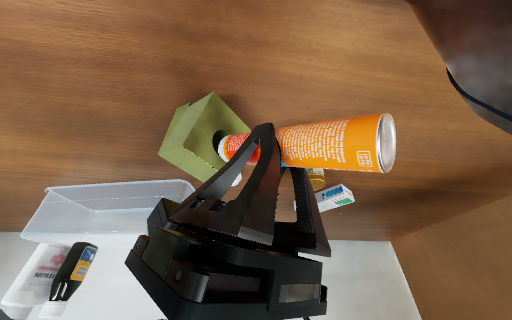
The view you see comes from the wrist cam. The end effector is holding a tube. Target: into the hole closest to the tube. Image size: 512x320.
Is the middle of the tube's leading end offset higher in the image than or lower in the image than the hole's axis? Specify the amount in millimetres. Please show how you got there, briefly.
Leading end at (230, 149), hole at (224, 143)
Gap along the axis ≈ 7.1 mm
Pushed straight in, it lands at (225, 150)
Its miss has a component of 6.7 px down in the image
Scale that way ≈ 0.98 px/mm
Offset = 6.7 / 0.98 = 6.8 mm
=> Lower, 6.8 mm
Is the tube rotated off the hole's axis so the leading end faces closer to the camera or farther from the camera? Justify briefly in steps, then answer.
Leading end at (230, 149)
50 mm back along its center line: (265, 147)
If it were straight, that would be at (270, 139)
The difference has a component of 6.2 px closer to the camera
At about 0.72 px/mm, that's 6.2 / 0.72 = 8.6 mm
Its back end leans asin(8.6 / 50) = 10° that way, so its leading end points farther from the camera
=> Farther
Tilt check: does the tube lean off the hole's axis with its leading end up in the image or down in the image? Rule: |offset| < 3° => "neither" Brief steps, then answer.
Leading end at (230, 149)
50 mm back along its center line: (265, 147)
If it were straight, that would be at (270, 139)
The difference has a component of 6.5 px down in the image
At about 1.24 px/mm, that's 6.5 / 1.24 = 5.2 mm
Its back end leans asin(5.2 / 50) = 6° that way, so its leading end points up in the image
=> Up
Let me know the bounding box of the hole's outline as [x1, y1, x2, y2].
[212, 129, 234, 157]
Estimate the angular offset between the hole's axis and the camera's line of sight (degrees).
41°
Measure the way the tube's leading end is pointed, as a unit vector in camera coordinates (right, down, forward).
[-0.66, -0.02, 0.75]
